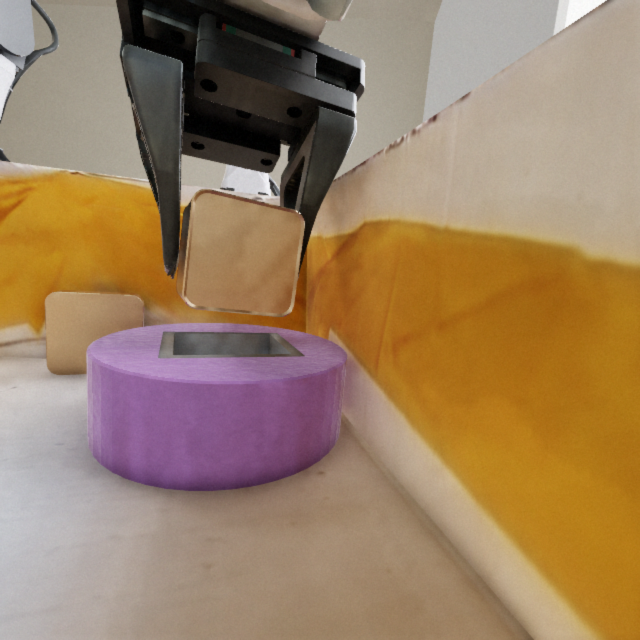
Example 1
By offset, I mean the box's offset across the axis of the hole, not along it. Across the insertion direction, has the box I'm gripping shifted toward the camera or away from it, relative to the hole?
It has shifted away from the camera.
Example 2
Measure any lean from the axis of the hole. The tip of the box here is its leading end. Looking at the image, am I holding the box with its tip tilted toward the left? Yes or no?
Yes
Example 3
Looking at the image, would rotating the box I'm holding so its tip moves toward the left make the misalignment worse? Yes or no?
Yes
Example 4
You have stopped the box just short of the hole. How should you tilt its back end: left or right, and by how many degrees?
Left, 4°
